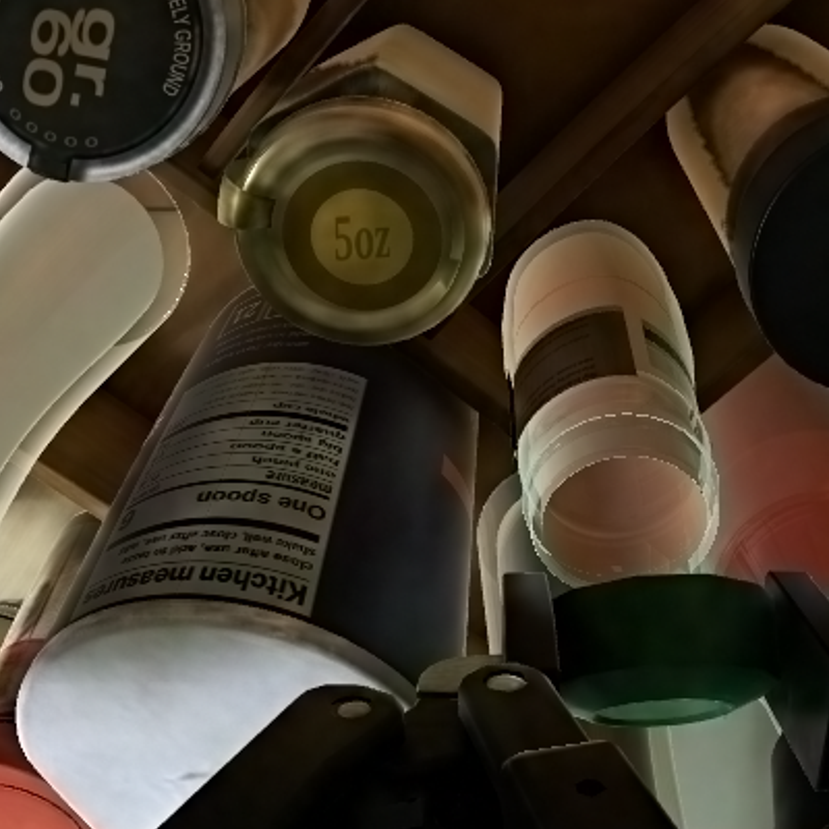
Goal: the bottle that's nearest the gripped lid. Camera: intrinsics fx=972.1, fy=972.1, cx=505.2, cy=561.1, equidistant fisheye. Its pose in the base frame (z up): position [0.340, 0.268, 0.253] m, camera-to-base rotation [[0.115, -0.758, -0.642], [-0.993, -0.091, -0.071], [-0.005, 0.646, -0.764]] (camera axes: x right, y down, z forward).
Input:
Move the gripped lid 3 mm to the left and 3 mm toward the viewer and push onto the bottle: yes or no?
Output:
No. Swing the gripped lid's back end 4° to the right and 30° toward the viewer, pivoting on its leading end. Then make that move, and push it straight on.

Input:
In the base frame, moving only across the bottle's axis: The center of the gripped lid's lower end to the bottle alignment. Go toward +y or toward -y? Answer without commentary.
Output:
+y

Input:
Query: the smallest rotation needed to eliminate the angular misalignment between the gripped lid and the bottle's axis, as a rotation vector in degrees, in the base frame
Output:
[-5, 30, 0]

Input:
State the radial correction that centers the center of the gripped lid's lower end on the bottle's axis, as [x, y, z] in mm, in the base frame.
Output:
[2.4, 3.7, 0.0]

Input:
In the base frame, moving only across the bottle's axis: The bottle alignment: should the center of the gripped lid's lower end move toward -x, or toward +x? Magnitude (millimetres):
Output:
2 mm +x

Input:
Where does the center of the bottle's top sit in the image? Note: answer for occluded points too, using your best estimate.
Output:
(625, 528)

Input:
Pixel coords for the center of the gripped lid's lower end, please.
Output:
(654, 612)

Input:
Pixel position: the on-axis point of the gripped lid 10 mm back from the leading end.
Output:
(658, 669)

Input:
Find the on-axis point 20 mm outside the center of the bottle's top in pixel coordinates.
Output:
(636, 602)

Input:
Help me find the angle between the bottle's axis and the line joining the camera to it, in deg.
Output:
39

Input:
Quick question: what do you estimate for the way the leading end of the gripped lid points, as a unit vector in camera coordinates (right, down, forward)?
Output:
[-0.03, -0.94, 0.34]

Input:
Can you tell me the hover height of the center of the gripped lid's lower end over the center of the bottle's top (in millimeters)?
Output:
19
